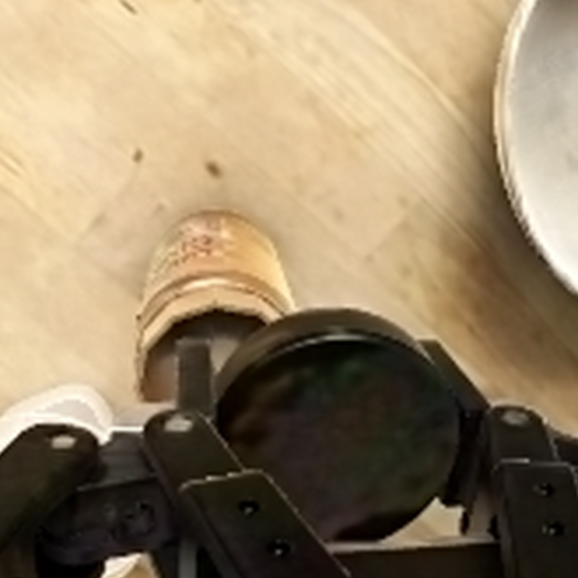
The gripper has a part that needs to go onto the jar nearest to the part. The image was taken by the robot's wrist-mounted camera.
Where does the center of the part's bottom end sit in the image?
(326, 417)
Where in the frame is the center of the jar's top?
(221, 383)
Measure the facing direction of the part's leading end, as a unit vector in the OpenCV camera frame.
[0.00, -0.29, 0.96]
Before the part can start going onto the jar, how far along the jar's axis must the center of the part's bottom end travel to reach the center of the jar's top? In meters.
0.034 m
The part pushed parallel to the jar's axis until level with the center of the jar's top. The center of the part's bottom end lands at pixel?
(302, 350)
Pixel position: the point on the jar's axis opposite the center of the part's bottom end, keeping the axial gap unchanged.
(227, 455)
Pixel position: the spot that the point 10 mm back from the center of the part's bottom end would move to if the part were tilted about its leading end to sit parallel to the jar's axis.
(334, 442)
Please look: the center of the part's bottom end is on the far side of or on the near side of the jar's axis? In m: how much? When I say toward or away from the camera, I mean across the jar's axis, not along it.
0.004 m to the near side
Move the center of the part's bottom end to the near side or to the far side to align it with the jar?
far side
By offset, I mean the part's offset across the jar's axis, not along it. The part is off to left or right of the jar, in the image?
Right
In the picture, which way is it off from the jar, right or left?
right
